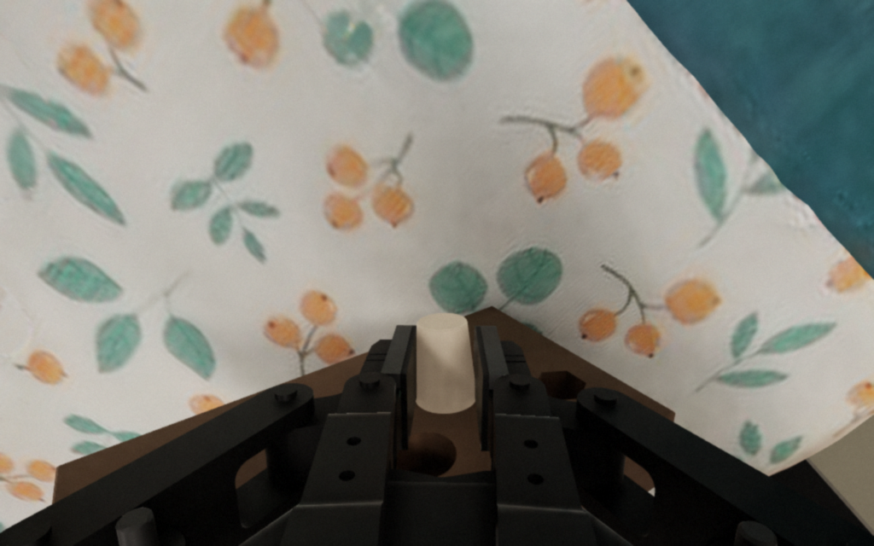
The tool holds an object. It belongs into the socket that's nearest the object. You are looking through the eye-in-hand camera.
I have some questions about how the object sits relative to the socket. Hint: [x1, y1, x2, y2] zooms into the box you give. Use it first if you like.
[290, 276, 560, 546]
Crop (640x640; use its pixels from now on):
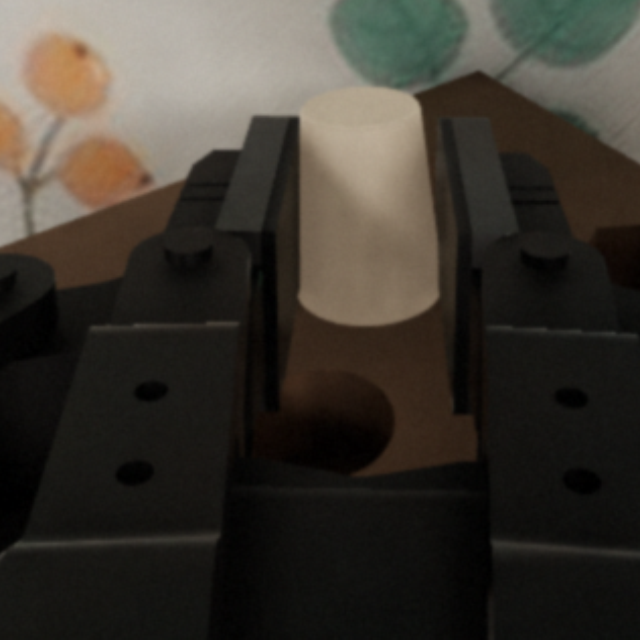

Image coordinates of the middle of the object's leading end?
(369, 288)

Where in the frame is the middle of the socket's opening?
(320, 422)

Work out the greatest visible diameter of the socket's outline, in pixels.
149

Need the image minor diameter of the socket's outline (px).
110

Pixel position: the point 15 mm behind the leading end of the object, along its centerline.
(364, 188)

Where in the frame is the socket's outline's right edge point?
(394, 416)

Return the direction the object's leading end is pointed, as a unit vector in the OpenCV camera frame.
[0.05, 0.97, 0.26]

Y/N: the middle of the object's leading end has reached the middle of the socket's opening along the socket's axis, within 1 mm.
No

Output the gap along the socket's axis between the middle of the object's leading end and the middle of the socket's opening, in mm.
26.1

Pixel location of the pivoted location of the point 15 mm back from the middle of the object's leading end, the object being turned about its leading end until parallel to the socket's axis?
(365, 196)

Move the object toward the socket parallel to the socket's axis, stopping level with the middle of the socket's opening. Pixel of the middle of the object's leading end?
(377, 432)

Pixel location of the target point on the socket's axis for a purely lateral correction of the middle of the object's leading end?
(309, 279)

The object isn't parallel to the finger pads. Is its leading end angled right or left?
Right

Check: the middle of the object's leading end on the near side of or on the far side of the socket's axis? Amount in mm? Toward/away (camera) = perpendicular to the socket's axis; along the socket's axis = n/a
2.9 mm to the near side

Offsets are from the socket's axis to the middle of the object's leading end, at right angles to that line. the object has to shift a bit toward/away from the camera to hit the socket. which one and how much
away, 2.9 mm

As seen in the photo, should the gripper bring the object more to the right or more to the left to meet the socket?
It should bring it more to the left.

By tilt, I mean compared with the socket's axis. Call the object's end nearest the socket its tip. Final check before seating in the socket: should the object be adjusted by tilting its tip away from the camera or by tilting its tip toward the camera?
It should be adjusted by tilting its tip 9° away from the camera.

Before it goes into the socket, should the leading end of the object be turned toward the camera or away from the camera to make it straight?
away
